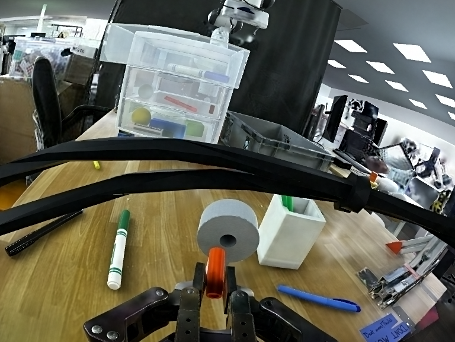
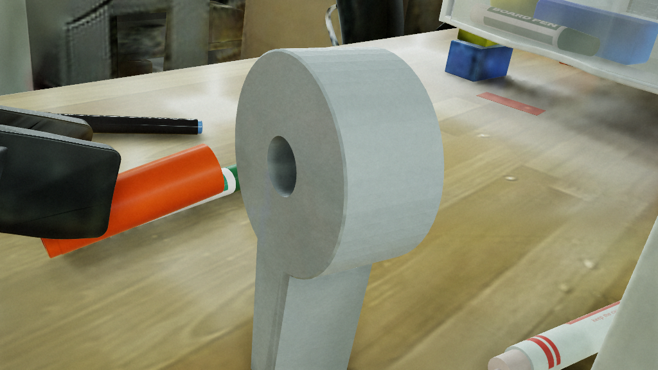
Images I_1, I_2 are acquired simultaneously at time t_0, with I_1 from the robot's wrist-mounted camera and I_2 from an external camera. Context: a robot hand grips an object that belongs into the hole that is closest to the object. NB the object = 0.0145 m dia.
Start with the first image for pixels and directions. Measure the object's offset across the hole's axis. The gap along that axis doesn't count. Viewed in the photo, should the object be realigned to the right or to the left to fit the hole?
Right
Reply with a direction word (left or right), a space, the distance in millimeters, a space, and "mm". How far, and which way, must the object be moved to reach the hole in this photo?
right 9.6 mm
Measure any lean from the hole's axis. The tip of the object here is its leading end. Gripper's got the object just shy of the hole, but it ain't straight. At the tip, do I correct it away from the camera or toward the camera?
Away
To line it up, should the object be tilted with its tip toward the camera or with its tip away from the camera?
Tilt it 13° with its tip away from the camera.
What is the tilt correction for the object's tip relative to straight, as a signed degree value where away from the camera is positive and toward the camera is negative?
+13°
